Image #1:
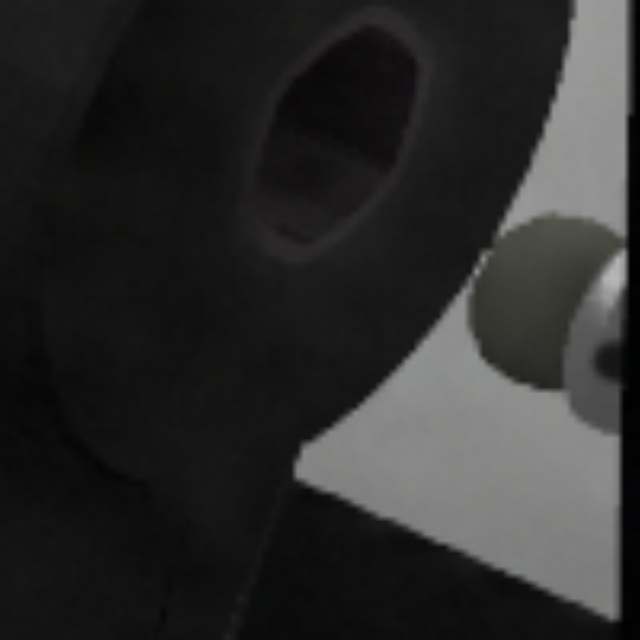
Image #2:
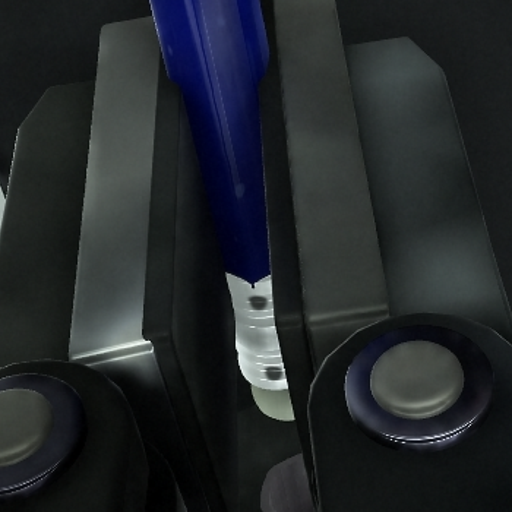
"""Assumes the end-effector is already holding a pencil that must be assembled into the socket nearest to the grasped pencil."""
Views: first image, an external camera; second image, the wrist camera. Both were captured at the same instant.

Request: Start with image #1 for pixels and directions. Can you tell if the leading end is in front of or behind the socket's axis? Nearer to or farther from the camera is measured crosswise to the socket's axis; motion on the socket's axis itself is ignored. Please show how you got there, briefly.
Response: Image #1: leading end at (491, 277), socket at (338, 135)
Image #2: leading end at (292, 407), socket at (314, 487)
Let g be the gap along the axis, d the offset away from image #1's camera, and s the offset downward in image #1
s ≈ 2.3 mm
In image #1 it looks 6.8 mm out along the axis: 0.85 g + 0.53 d - 0.01 s = 6.8
In image #2 it looks -0.5 mm across the axis (right is positive): -0.79 d + 0.61 s = -0.5
Solving: g = 6.5 mm, d = 2.4 mm
So: behind
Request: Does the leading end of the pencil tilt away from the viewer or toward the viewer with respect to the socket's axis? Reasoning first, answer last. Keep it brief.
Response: If it were straight, the pencil would be seen about 62° from end-on
It's seen about 59° from end-on
Its tail end leans 62 - 59 = 3° toward the viewer, so its leading end points away from the viewer
So: away
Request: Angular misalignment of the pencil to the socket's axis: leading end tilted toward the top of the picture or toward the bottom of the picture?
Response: down
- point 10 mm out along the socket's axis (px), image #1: (575, 243)
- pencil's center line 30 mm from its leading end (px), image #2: (230, 117)
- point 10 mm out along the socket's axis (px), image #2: (296, 399)
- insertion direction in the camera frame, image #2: [0.13, 0.84, 0.52]
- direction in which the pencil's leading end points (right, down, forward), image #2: [0.12, 0.80, 0.59]
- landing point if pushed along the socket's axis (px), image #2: (304, 463)
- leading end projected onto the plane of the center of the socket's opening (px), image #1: (341, 208)
